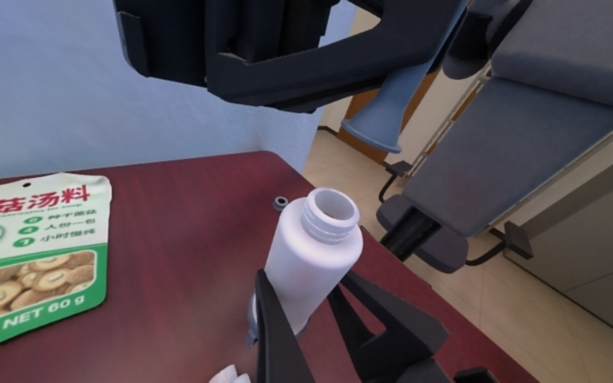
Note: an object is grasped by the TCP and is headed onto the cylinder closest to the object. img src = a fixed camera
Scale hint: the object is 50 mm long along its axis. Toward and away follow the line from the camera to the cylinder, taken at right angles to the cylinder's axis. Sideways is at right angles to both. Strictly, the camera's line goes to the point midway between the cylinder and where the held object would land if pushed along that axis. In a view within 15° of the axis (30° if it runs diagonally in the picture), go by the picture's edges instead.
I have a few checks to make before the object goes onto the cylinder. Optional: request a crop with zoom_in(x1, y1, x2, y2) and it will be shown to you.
zoom_in(240, 10, 480, 250)
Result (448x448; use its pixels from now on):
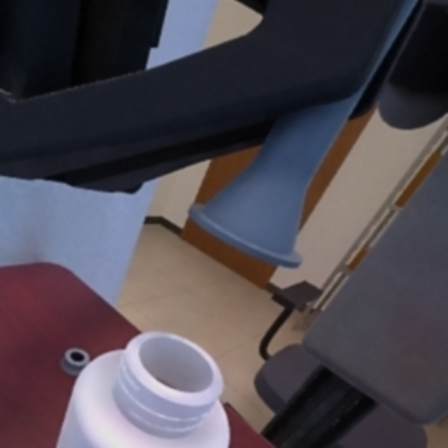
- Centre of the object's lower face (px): (242, 236)
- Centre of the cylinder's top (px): (176, 362)
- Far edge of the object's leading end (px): (247, 227)
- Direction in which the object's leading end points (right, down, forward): [-0.35, 0.76, 0.55]
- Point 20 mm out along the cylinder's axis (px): (213, 292)
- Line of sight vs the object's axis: 80.0°
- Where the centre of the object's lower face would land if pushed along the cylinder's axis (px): (177, 361)
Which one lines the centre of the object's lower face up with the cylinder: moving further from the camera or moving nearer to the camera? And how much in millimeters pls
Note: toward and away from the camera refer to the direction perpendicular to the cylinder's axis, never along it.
Nearer, 1 mm
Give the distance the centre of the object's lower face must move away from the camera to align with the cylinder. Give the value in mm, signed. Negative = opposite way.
-1
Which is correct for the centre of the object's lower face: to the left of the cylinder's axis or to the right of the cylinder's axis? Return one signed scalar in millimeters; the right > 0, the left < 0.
0
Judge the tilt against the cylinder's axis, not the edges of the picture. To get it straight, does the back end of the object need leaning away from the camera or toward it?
Toward the camera
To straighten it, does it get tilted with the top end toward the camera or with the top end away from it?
Top toward
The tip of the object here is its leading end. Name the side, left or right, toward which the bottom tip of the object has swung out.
left
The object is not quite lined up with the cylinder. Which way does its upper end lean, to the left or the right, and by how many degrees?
To the right, 3.1°
